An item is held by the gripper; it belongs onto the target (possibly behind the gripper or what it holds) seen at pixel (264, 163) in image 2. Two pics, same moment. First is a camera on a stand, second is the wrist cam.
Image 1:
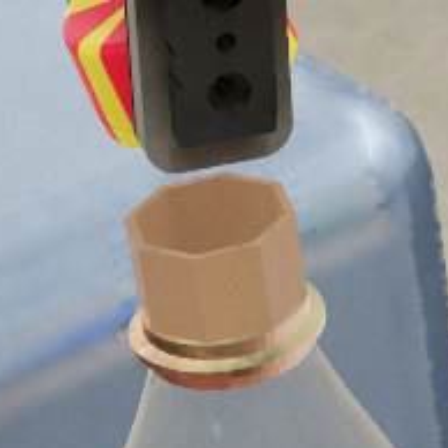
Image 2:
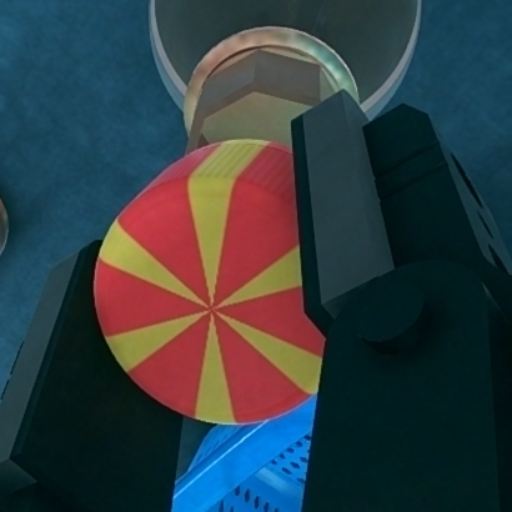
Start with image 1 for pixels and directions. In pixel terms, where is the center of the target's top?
[209, 214]
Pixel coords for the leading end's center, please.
[201, 80]
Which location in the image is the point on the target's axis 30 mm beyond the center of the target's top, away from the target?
[180, 38]
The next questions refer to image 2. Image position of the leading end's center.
[250, 259]
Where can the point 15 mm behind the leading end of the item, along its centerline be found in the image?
[219, 299]
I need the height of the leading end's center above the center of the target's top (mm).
23.4 mm
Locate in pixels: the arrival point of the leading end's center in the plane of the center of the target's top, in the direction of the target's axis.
[261, 176]
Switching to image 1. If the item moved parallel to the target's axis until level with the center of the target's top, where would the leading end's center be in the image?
[223, 217]
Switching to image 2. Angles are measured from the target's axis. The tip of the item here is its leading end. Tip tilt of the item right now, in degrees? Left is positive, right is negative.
-11°
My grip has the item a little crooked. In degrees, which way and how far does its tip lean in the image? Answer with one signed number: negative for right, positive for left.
-11°
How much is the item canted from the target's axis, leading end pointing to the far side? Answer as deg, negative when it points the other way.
14
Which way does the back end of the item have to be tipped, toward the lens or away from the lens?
Away from the lens
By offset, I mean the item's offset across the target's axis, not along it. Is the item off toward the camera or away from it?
away
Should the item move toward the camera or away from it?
toward
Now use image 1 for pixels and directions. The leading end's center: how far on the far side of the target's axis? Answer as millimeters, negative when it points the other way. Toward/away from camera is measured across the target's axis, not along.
-1.4
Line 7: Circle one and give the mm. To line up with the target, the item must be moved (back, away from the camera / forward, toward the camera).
Back, away from the camera, 1.4 mm
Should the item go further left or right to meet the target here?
left
